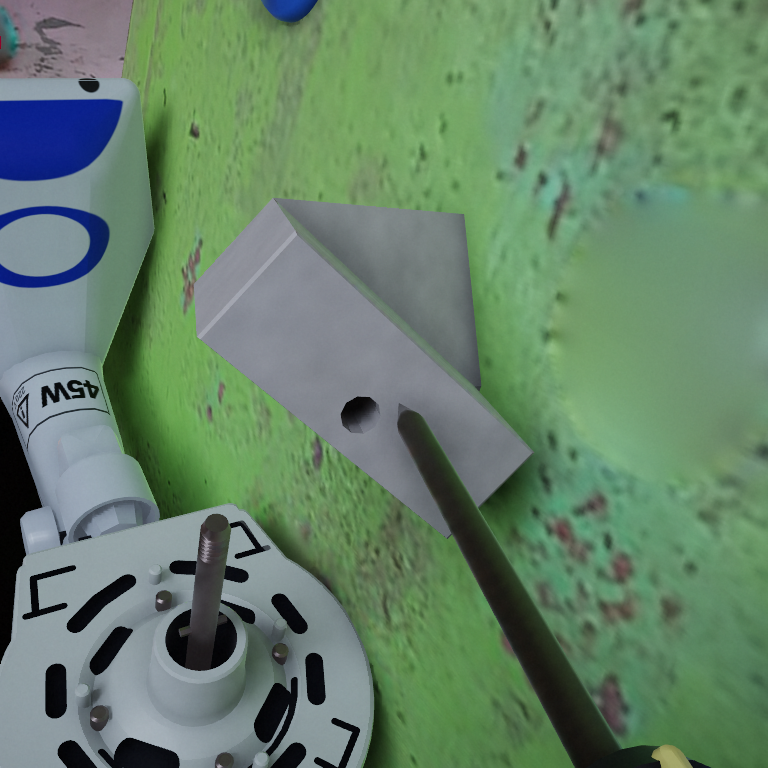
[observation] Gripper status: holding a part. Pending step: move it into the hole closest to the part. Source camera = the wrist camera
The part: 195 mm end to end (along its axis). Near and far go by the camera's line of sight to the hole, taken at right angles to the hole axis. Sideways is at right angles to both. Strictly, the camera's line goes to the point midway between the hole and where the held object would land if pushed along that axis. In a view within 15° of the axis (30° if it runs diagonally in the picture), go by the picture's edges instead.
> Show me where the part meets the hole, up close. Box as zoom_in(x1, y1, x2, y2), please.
zoom_in(290, 290, 490, 490)
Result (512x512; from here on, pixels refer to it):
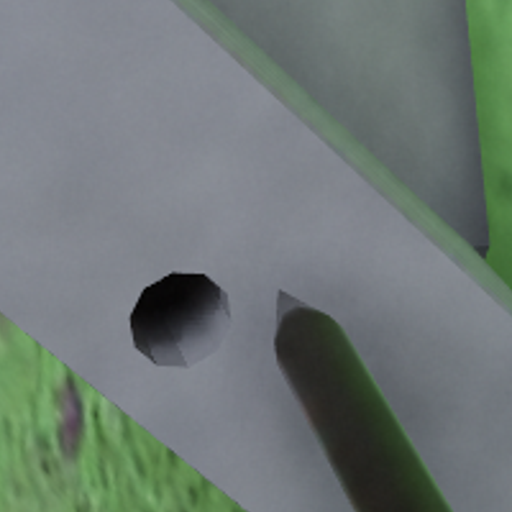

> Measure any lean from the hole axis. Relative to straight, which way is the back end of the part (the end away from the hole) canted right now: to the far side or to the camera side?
Far side
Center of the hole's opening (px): (180, 320)
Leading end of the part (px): (278, 289)
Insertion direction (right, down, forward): [-0.22, -0.35, 0.91]
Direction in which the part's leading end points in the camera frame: [-0.24, -0.44, 0.87]
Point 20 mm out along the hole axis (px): (232, 420)
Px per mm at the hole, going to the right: 11.8
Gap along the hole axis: 5 mm
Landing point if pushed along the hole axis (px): (265, 268)
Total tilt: 6°
